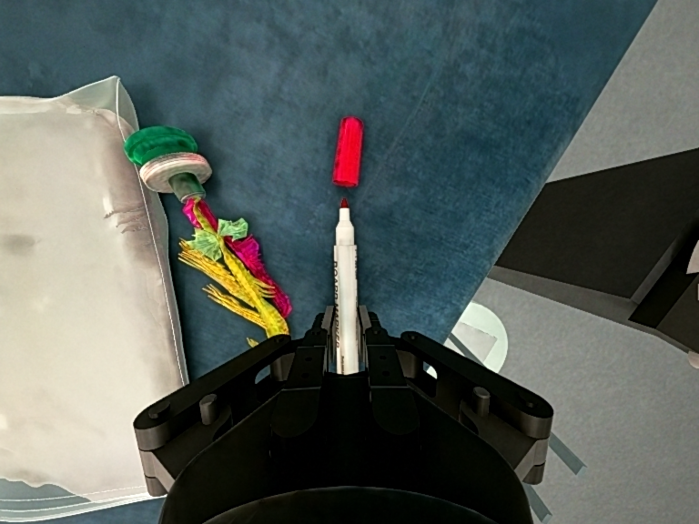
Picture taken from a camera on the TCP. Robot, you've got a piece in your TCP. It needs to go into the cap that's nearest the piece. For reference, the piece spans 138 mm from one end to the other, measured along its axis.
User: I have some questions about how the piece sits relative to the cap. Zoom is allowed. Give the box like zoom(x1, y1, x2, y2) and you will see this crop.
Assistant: zoom(290, 140, 390, 240)
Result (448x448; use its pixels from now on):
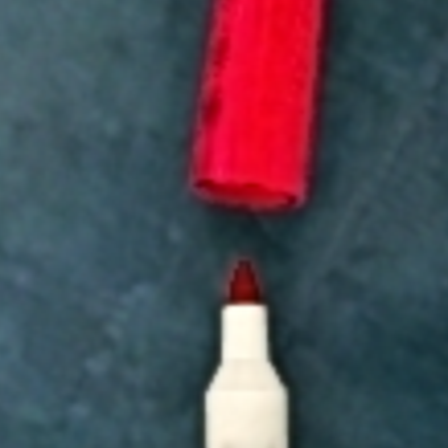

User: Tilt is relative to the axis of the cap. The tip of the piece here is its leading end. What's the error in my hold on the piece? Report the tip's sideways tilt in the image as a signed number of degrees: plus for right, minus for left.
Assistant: -8.0°

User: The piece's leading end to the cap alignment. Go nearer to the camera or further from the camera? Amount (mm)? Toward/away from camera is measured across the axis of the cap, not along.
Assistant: Can't tell exactly from this view: probably between 4 mm nearer and 9 mm further. A closer look or another angle would help.

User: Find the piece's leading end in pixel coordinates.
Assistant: (243, 261)

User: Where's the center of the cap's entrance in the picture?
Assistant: (247, 195)

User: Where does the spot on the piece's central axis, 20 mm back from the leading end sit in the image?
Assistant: (246, 393)

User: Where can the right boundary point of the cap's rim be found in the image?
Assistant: (289, 200)

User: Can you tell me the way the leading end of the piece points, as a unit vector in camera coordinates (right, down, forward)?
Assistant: [-0.02, -1.00, -0.09]

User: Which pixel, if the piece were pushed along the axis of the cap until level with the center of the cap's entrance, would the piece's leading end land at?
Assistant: (251, 193)

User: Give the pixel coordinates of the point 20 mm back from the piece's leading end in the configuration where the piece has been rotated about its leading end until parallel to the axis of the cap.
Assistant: (227, 392)
